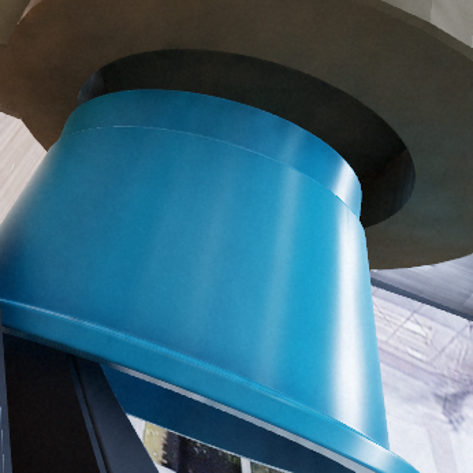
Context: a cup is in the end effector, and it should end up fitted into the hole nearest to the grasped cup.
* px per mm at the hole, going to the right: 5.5
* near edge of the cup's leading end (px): (220, 96)
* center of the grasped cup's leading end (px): (199, 172)
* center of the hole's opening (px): (225, 156)
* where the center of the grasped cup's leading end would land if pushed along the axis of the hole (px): (205, 152)

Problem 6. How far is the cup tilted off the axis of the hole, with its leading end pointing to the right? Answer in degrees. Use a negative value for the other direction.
-3

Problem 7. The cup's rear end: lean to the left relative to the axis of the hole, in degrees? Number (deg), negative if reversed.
-3
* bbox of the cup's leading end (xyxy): [65, 88, 361, 234]

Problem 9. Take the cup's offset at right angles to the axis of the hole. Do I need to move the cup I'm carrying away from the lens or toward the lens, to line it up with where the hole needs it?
I need to move it toward the lens.

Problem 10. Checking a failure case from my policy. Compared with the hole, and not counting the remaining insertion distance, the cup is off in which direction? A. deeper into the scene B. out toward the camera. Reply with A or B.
A
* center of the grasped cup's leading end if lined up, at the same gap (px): (219, 176)

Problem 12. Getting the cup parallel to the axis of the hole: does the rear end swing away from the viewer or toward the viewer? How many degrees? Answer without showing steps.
toward, 2°

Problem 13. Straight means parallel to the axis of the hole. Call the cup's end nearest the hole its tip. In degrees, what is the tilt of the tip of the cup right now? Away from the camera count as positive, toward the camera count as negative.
-2°
